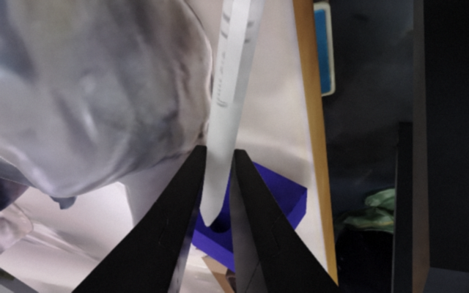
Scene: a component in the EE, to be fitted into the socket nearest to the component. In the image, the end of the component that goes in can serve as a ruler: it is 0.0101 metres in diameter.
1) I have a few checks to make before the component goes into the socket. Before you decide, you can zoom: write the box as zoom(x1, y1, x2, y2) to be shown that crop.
zoom(150, 180, 250, 280)
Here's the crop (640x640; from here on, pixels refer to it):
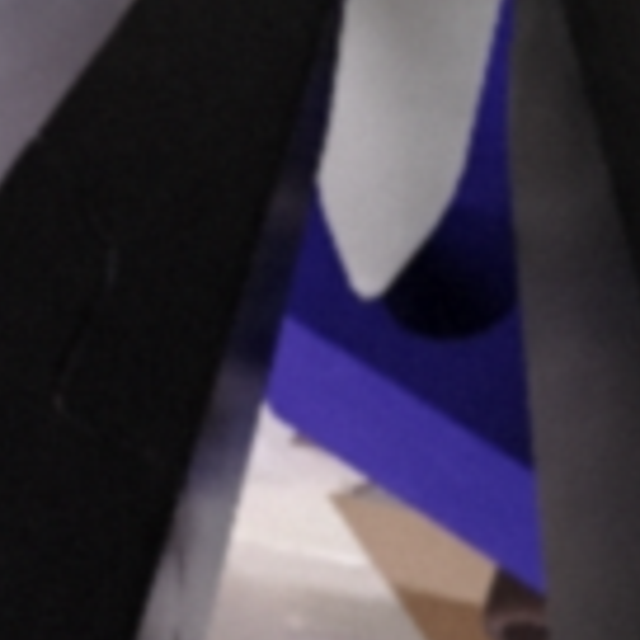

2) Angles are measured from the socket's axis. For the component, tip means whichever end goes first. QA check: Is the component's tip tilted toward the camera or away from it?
The tip is tilted 5.4° away from the camera.

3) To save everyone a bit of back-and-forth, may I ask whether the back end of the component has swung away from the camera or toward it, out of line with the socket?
Toward

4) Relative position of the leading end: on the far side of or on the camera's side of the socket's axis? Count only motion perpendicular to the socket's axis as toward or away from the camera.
camera's side

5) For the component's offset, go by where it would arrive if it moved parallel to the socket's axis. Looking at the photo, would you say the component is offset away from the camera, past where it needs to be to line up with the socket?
No

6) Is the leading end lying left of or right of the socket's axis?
left

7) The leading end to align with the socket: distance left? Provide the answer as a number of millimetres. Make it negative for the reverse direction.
-6.9

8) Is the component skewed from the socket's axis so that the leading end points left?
yes

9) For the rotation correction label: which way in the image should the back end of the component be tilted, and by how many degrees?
Left, 12.6°
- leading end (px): x=366, y=299
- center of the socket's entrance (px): x=452, y=271
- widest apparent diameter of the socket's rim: 152 px
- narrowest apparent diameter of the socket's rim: 132 px
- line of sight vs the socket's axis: 30.0 deg
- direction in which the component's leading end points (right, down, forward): [-0.13, 0.62, 0.78]
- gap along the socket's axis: 8.3 mm
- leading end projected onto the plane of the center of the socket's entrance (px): x=383, y=350
